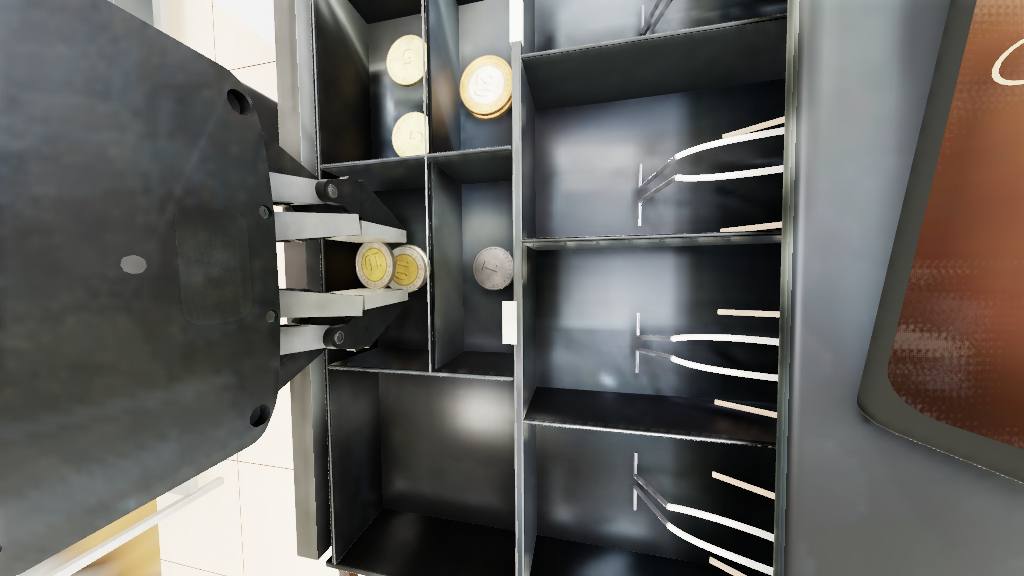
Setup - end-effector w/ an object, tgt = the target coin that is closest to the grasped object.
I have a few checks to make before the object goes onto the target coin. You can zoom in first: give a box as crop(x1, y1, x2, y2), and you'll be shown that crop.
crop(330, 210, 460, 340)
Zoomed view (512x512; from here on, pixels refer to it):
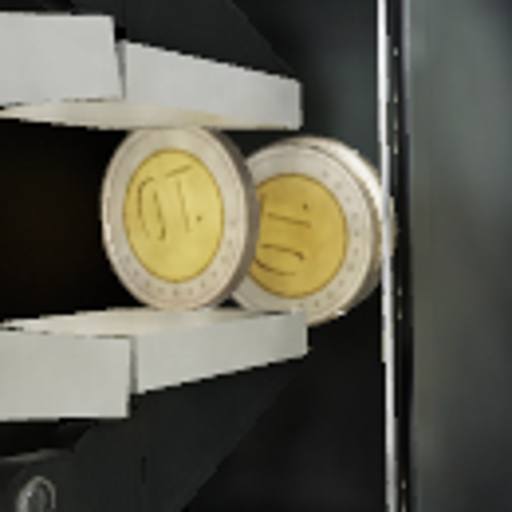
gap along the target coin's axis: 12 mm
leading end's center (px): (183, 216)
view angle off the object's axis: 46°
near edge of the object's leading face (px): (260, 218)
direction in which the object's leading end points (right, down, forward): [0.38, -0.07, 0.92]
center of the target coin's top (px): (290, 235)
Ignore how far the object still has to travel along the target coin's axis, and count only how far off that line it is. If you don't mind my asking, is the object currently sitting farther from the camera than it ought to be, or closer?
farther
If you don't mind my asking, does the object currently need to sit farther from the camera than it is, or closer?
closer
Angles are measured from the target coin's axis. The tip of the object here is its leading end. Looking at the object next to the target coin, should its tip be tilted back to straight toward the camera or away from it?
Its tip should be tilted back away from the camera.
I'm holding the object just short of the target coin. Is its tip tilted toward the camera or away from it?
Toward the camera.
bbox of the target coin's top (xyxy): [209, 143, 375, 327]
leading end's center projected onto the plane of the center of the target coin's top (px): (235, 218)
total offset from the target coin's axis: 9 mm
